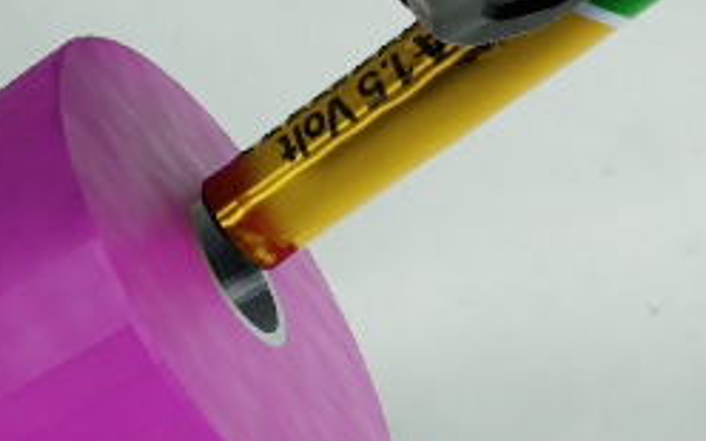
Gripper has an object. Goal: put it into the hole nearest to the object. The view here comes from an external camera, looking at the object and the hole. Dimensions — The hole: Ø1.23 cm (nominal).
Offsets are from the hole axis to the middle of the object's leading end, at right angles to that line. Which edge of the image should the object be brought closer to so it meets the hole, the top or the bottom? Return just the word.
bottom
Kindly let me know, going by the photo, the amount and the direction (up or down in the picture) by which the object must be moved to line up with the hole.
Down, 3.7 mm
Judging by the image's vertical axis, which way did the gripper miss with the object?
Up
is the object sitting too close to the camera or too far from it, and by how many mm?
too far from the camera, 2.0 mm
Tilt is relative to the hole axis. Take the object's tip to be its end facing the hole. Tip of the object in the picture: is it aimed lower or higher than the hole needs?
lower
